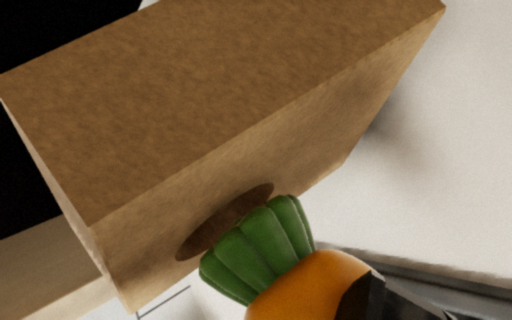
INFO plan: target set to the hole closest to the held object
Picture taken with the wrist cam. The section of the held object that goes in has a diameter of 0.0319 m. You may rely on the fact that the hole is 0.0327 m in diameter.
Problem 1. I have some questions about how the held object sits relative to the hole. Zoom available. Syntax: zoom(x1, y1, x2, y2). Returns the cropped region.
zoom(90, 70, 340, 320)
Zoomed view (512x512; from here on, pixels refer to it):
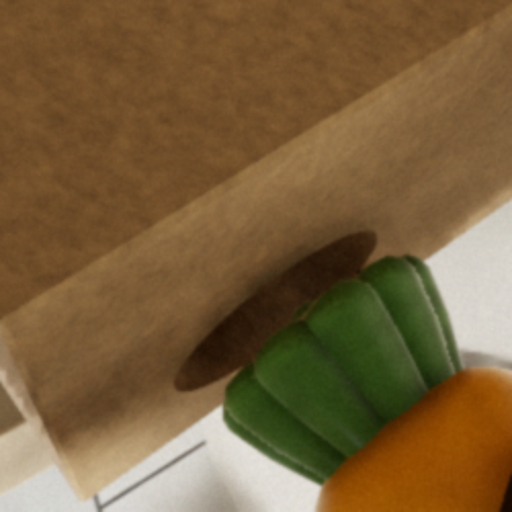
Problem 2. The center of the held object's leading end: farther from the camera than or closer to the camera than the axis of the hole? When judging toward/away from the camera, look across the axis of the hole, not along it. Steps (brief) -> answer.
Leading end at (299, 309), hole at (278, 312)
Gap along the axis ≈ 2.7 mm
Pushed straight in, it lands at (286, 293)
Its miss has a component of 10.5 px closer to the camera
Scale that way ≈ 1.7 px/mm
Offset = 10.5 / 1.7 = 6.2 mm
Final answer: Closer
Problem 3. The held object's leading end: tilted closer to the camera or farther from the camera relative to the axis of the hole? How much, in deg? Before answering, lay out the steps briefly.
If it were straight, the held object would be seen about 78° from end-on
It's seen about 79° from end-on
Its back end leans 79 - 78 = 1° farther from the camera, so its leading end points closer to the camera
Final answer: Closer, 1°
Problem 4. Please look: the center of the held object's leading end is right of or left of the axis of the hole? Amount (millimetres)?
Right, 2.3 mm
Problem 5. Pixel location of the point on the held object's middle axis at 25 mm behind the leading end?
(428, 472)
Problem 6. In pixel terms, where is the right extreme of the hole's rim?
(377, 235)
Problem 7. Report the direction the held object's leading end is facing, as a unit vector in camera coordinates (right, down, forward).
[-0.62, -0.74, 0.26]
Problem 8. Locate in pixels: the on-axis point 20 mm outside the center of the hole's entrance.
(373, 436)
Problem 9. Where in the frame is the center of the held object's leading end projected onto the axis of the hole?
(291, 328)
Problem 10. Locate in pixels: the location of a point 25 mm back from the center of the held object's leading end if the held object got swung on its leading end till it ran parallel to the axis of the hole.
(426, 474)
